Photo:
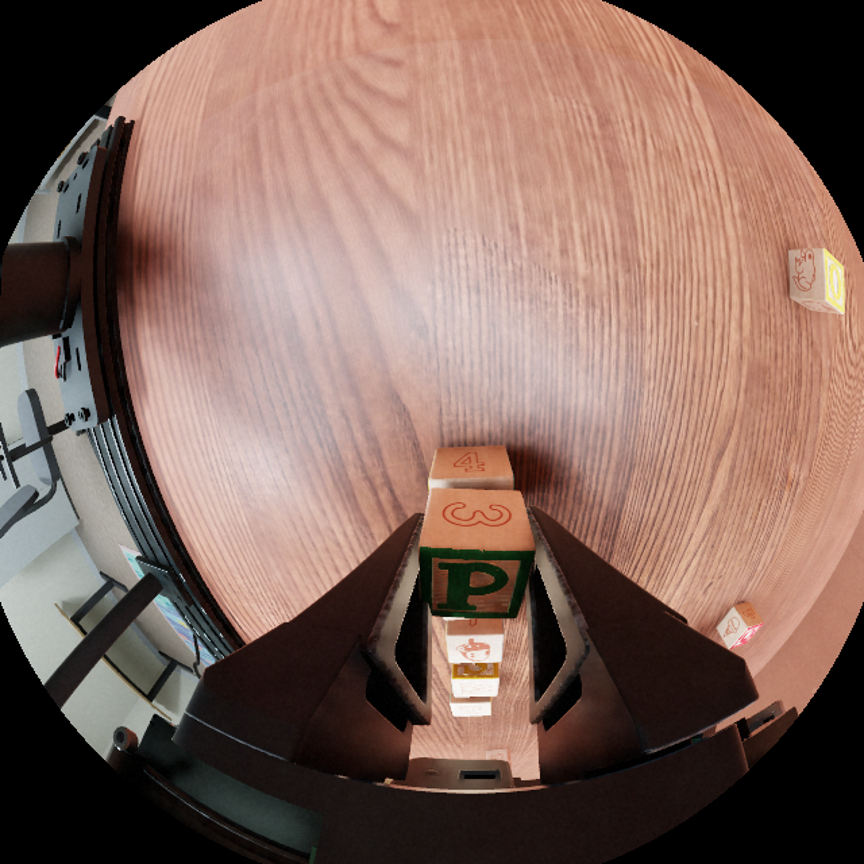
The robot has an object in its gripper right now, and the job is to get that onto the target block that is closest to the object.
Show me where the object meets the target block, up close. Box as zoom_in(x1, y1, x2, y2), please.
zoom_in(350, 420, 560, 630)
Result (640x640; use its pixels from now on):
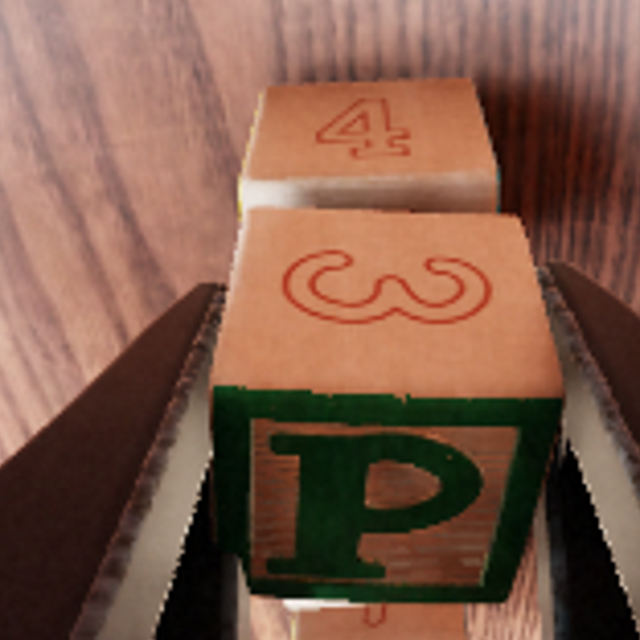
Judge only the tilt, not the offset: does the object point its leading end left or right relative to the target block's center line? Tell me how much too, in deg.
0°
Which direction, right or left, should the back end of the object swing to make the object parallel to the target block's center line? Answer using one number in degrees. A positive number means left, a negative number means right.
0
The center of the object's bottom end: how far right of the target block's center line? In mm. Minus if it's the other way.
0.2
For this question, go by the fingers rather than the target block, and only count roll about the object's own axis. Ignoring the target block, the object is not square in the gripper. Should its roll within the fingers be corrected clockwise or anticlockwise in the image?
Anticlockwise
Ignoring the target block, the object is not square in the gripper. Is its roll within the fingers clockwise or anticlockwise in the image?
Clockwise
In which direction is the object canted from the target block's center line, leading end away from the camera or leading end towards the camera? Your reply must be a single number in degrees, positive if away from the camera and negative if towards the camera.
-1
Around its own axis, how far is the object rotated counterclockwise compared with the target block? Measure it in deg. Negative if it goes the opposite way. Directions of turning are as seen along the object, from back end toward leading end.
-5
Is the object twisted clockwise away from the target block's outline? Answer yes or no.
Yes
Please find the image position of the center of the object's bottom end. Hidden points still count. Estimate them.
[374, 318]
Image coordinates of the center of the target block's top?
[372, 290]
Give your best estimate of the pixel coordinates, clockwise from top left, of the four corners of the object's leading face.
[243, 199], [522, 210], [485, 416], [243, 406]
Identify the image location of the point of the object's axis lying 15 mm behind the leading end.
[375, 406]
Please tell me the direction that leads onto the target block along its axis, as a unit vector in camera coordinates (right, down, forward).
[0.10, -0.33, 0.94]
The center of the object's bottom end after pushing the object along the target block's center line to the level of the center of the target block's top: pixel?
[373, 292]
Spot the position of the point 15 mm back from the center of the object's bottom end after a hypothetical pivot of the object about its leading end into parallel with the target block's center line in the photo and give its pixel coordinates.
[375, 403]
